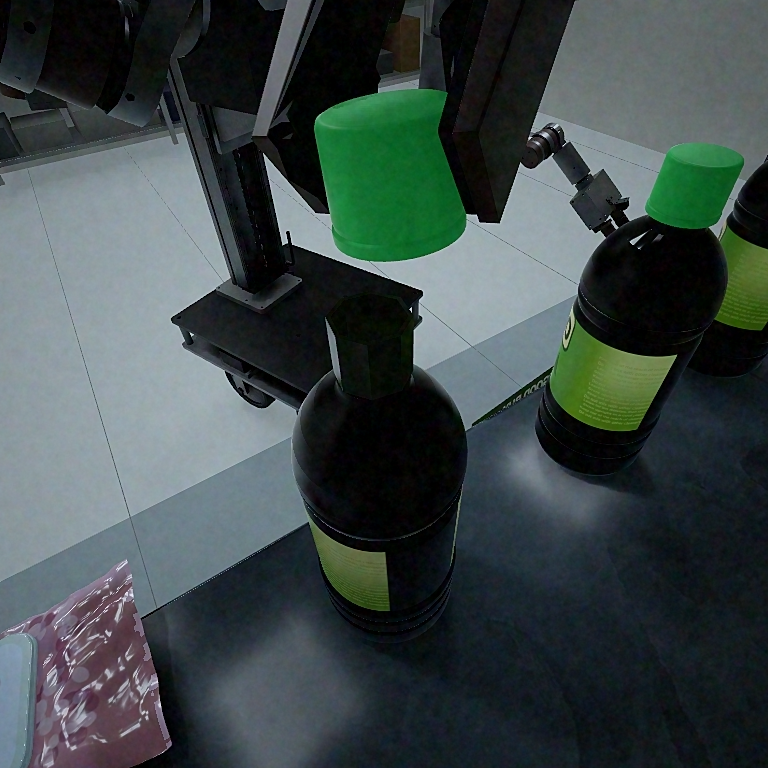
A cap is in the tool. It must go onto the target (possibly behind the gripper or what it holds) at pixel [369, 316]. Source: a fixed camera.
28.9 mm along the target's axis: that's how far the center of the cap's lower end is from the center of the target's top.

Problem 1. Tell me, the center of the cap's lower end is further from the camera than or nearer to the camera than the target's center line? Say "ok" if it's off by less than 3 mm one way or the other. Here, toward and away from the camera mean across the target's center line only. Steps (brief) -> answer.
Bottom at (399, 229), target at (369, 316)
Gap along the axis ≈ 28.9 mm
Pushed straight on, it lands at (400, 328)
Its miss has a component of 13.6 px nearer to the camera
Scale that way ≈ 2.27 px/mm
Offset = 13.6 / 2.27 = 6.0 mm
So: nearer

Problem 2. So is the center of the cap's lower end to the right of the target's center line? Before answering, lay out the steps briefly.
Bottom at (399, 229), target at (369, 316)
Gap along the axis ≈ 28.9 mm
Pushed straight on, it lands at (400, 328)
Its miss has a component of 30.9 px to the right
Scale that way ≈ 3.62 px/mm
Offset = 30.9 / 3.62 = 8.5 mm
So: yes

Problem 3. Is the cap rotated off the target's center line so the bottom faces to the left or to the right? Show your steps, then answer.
Bottom at (399, 229)
20 mm back along its center line: (388, 134)
If it were straight, that would be at (397, 136)
The difference has a component of 9.5 px to the left
At about 5.03 px/mm, that's 9.5 / 5.03 = 1.9 mm
Its upper end leans asin(1.9 / 20) = 5° that way, so its bottom points to the right
So: right
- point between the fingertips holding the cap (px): (380, 177)
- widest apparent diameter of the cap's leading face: 134 px
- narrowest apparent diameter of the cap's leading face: 57 px
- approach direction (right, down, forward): [0.04, 0.69, 0.72]
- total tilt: 7°
